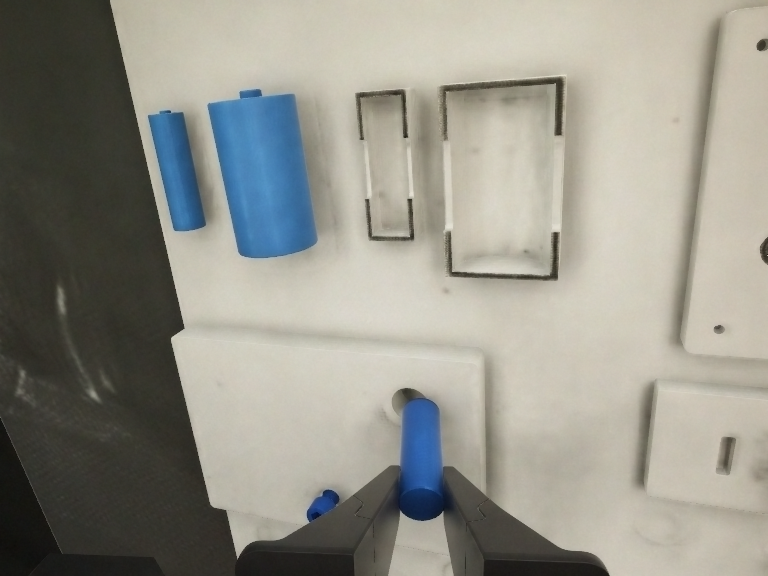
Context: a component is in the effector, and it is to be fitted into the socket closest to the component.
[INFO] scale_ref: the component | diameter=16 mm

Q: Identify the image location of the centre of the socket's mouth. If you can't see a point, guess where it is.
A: (410, 405)
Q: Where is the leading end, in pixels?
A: (420, 412)
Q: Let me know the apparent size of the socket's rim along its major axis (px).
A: 40 px
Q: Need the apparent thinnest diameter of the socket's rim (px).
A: 31 px
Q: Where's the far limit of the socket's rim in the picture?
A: (403, 419)
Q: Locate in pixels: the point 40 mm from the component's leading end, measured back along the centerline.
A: (421, 484)
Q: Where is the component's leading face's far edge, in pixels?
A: (414, 427)
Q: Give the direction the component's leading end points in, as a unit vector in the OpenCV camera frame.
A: [0.06, -0.42, 0.90]
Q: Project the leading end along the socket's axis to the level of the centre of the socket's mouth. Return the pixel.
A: (423, 407)
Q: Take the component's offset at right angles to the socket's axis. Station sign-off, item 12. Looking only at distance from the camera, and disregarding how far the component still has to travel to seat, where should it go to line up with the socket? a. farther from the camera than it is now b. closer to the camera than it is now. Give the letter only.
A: a
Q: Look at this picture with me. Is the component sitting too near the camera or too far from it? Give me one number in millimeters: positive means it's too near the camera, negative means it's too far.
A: +2.4 mm
